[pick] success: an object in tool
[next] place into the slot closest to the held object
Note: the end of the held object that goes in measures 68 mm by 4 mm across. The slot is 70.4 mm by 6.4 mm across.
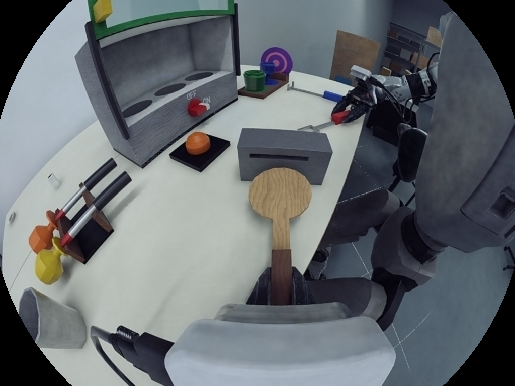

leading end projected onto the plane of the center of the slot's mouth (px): (279, 164)

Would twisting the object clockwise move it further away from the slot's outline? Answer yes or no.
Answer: No

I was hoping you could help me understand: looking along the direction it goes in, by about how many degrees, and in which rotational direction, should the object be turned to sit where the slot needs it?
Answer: 6° clockwise
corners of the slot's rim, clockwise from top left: (249, 153), (308, 157), (307, 161), (249, 157)

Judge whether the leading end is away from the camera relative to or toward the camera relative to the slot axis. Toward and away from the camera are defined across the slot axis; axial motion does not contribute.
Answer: away

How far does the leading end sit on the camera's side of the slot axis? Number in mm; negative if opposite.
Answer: -12

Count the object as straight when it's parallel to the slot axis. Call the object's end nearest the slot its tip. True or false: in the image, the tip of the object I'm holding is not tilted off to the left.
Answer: False

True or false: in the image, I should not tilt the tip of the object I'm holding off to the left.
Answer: True
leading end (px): (279, 168)
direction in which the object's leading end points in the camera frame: [0.05, -0.82, 0.58]
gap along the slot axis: 8 mm
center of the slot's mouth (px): (279, 157)

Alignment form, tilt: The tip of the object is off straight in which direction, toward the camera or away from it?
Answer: The tip is off straight by 4° toward the camera.

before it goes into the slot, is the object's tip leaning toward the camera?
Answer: yes
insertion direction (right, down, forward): [0.08, -0.77, 0.63]
